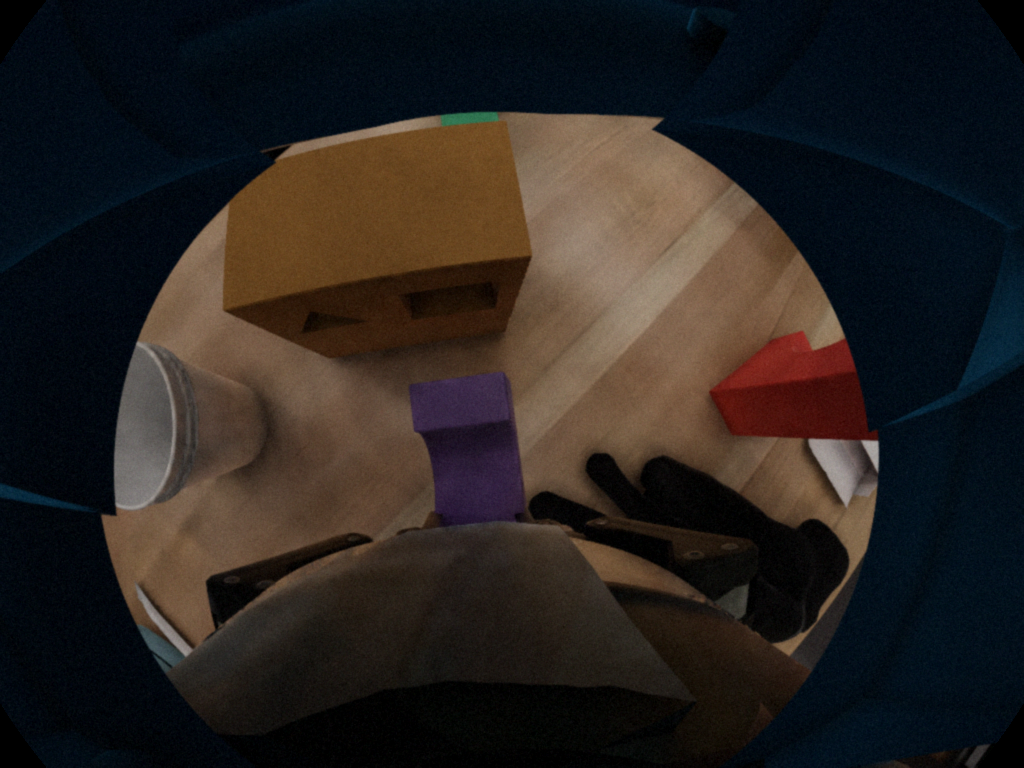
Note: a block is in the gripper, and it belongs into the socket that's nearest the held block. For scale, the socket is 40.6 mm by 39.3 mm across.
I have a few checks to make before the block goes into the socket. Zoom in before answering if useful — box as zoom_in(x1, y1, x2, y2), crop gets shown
zoom_in(250, 210, 640, 600)
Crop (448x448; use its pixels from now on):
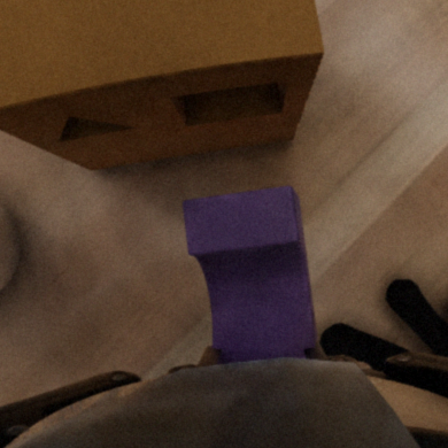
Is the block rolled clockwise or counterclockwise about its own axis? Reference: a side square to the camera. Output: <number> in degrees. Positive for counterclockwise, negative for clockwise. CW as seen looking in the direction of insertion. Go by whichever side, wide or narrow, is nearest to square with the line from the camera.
+9
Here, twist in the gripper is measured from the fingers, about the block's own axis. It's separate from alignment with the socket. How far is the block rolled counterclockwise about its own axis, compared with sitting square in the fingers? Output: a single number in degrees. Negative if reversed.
+8
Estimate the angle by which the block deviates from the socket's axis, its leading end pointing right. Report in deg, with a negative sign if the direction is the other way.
+1
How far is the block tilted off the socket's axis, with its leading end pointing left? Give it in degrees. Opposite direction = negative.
-1
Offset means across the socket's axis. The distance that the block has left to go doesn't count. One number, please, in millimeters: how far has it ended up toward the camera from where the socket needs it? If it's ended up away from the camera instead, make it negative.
-5.9 mm
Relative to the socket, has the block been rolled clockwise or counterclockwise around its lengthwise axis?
Counterclockwise
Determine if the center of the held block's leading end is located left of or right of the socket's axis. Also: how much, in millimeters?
0.3 mm right
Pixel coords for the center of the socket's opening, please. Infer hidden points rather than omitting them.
[231, 105]
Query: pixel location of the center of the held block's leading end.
[245, 197]
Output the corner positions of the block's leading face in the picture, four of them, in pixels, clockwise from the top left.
[180, 200], [292, 184], [298, 194], [208, 206]
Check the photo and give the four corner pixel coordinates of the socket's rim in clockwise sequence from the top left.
[169, 97], [288, 80], [282, 113], [187, 126]
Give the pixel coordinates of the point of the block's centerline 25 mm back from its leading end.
[253, 264]
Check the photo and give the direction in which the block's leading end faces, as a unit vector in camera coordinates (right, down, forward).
[-0.13, -0.99, 0.08]
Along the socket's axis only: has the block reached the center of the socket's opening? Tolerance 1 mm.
No
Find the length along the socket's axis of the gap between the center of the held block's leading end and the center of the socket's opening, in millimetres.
33.4
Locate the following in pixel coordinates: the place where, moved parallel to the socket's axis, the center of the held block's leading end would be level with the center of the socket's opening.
[233, 109]
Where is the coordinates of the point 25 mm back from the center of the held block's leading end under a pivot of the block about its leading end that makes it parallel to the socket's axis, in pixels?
[255, 264]
